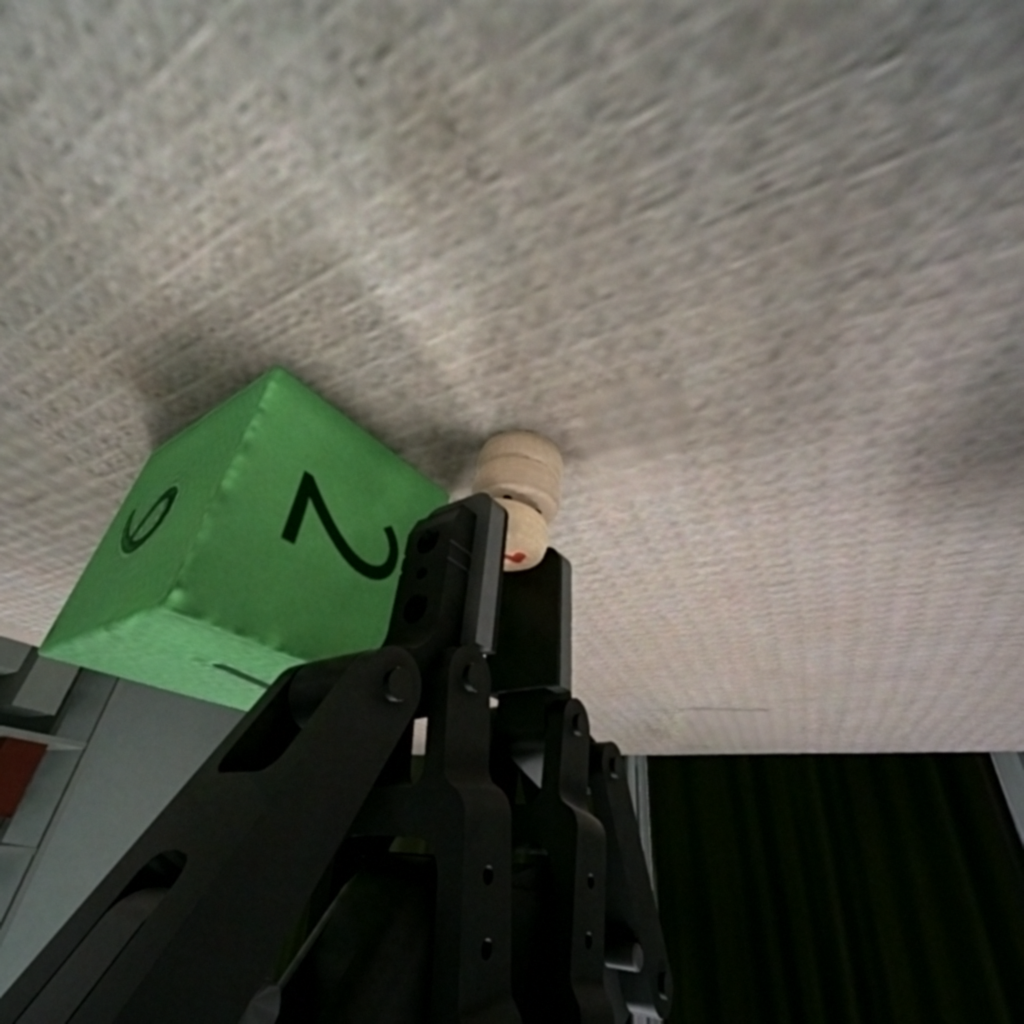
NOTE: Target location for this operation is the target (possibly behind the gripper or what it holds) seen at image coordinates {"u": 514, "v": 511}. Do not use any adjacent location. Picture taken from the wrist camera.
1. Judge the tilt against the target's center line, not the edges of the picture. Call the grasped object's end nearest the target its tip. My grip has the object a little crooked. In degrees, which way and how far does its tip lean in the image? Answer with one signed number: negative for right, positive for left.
-3°
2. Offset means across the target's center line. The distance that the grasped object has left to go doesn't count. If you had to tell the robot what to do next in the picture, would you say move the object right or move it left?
I'd say move it right.
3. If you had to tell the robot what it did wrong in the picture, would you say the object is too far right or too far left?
I'd say it's too far left.
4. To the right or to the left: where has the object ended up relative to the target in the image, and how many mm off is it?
To the left, 3 mm
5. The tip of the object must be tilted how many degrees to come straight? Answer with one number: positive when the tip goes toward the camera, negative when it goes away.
-3°
